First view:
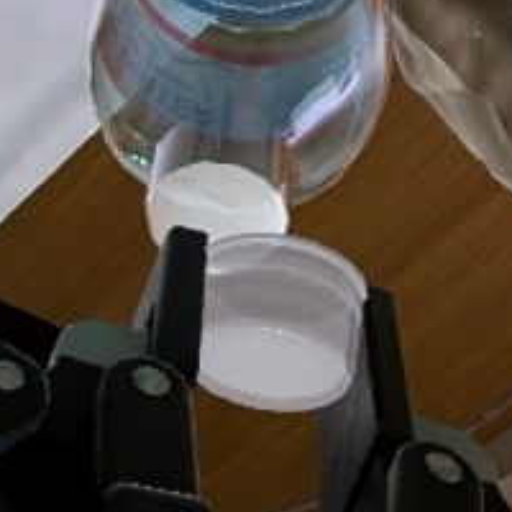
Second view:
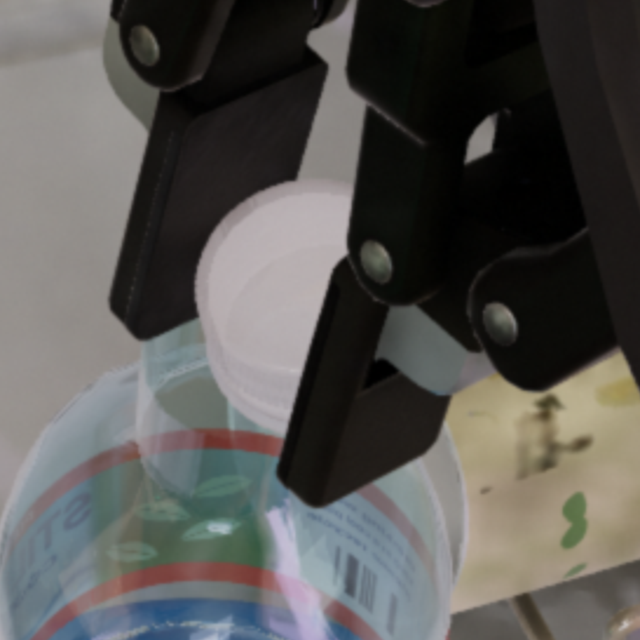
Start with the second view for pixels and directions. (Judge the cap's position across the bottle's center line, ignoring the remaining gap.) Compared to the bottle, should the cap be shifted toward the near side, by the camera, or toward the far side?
Toward the far side, 5.4 mm.
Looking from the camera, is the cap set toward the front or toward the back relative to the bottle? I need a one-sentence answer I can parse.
It is set toward the front.
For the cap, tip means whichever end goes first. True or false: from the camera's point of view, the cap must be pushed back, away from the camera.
True
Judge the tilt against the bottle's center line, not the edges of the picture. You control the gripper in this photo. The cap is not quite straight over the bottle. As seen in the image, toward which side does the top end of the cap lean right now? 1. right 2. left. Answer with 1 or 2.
2
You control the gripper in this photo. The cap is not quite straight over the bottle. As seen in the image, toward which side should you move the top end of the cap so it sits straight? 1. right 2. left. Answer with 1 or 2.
1
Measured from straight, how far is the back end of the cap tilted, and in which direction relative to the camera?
11°, toward the camera
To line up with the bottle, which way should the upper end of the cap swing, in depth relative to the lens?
Away from the lens
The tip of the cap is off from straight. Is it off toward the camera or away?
away
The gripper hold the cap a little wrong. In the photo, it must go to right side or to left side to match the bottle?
Left side
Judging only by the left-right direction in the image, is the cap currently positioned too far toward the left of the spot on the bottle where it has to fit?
No
